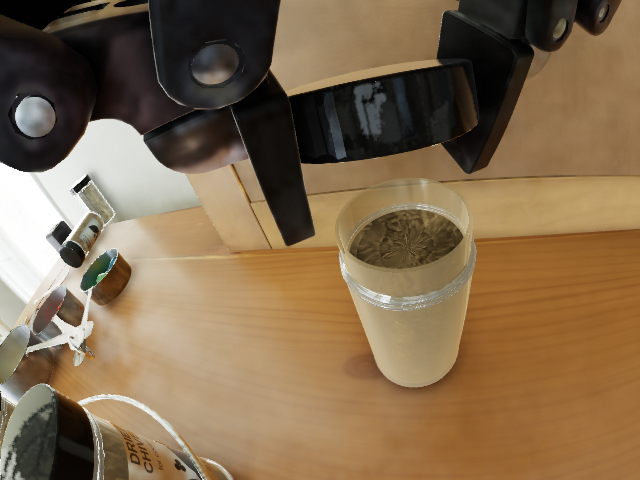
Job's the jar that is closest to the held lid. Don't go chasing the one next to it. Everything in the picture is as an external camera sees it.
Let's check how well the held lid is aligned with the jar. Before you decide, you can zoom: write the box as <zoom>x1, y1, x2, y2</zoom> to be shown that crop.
<zoom>240, 60, 580, 400</zoom>
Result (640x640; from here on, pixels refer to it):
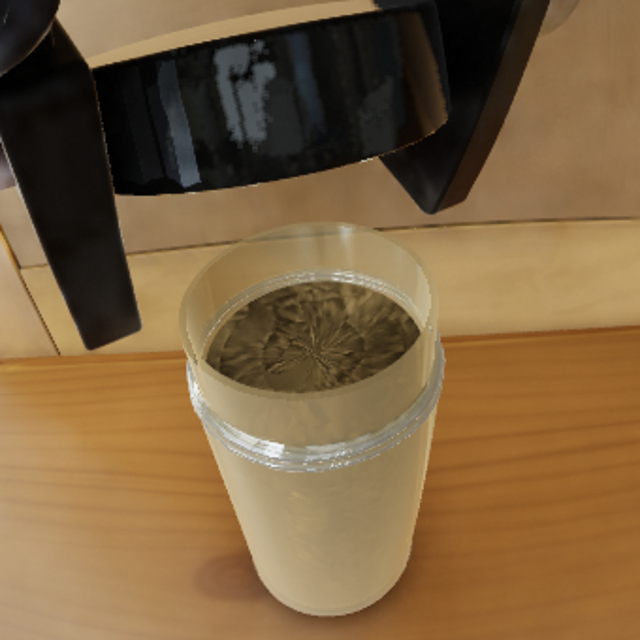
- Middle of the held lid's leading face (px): (258, 123)
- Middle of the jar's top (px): (306, 295)
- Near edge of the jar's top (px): (322, 399)
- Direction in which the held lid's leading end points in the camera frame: [0.27, 0.81, 0.52]
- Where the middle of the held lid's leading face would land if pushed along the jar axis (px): (294, 306)

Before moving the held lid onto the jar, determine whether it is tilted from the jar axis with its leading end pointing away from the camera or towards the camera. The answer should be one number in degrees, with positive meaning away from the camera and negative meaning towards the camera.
-9.5

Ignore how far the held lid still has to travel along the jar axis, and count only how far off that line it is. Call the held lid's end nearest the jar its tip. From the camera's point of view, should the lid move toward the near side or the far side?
Toward the far side.

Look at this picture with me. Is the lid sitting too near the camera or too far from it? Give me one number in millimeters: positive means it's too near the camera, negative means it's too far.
+2.1 mm
